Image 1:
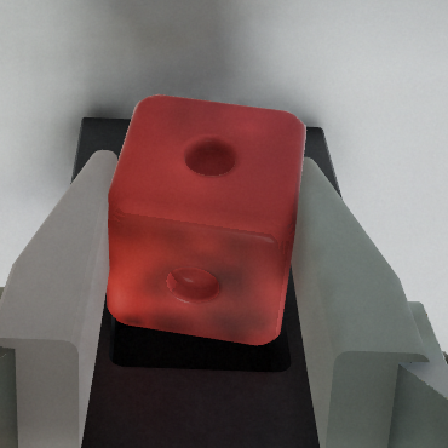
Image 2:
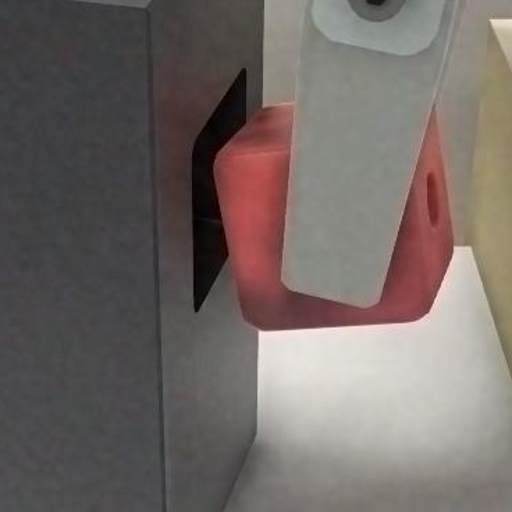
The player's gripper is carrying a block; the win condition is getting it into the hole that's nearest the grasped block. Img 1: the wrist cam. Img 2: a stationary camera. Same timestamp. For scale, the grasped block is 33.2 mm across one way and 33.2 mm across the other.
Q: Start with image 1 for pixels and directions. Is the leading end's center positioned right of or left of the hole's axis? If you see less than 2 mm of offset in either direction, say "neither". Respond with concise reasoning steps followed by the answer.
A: Leading end at (203, 273), hole at (198, 309)
Gap along the axis ≈ 5.5 mm
Pushed straight in, it lands at (201, 295)
Its miss has a component of 2.2 px right
Scale that way ≈ 4.95 px/mm
Offset = 2.2 / 4.95 = 0.4 mm
=> neither

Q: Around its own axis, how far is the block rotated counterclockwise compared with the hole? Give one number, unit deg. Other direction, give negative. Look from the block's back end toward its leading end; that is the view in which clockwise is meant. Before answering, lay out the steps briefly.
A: Across its leading end, its midline runs from (124, 261) to (283, 285)
Matched to the hole, that would run from (123, 272) to (283, 274)
So it's rolled about 10° clockwise
=> -10

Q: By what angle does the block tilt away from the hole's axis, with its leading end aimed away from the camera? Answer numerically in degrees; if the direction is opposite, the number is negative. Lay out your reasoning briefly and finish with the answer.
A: If it were straight, the block would be seen about 53° from end-on
It's seen about 39° from end-on
Its back end leans 53 - 39 = 14° closer to the camera, so its leading end points farther from the camera
=> 14

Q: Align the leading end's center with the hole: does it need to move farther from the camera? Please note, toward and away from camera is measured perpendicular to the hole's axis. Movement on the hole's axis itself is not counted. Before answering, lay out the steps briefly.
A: Image 1: leading end at (203, 273), hole at (198, 309)
Image 2: leading end at (249, 217), hole at (220, 189)
Let g be the gap along the axis, d the offset away from image 1's camera, and s the offset to the right in image 1
s ≈ 0.4 mm
In image 1 it looks 7.2 mm out along the axis: 0.78 g + 0.63 d = 7.2
In image 2 it looks 4.3 mm across the axis (down is positive): 0.9 d + 0.43 s = 4.3
Solving: g = 5.5 mm, d = 4.6 mm
=> No

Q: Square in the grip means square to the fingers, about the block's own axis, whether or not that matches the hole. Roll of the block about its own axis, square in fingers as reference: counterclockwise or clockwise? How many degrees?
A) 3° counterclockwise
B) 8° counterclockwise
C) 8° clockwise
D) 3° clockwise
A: C

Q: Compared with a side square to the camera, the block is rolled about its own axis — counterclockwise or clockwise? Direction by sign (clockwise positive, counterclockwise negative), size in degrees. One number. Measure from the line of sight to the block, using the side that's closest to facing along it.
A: 6

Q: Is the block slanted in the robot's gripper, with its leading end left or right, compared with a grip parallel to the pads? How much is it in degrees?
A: 0°

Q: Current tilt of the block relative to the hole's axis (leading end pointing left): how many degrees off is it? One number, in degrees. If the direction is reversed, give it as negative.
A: -1

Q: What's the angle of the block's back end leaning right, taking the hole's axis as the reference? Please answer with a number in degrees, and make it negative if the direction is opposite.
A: -1
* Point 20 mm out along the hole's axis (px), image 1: (204, 226)
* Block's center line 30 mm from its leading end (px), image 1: (209, 168)
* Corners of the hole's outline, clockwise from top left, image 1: (117, 255), (275, 261), (292, 372), (107, 366)
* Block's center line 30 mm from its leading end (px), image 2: (414, 201)
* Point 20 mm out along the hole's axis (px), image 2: (330, 204)
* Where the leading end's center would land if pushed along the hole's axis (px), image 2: (219, 213)

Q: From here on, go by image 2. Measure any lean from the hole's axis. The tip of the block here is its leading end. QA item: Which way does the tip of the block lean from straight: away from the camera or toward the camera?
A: The tip leans 6° away from the camera.

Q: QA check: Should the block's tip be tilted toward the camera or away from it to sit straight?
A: The tip should be tilted 6° toward the camera.
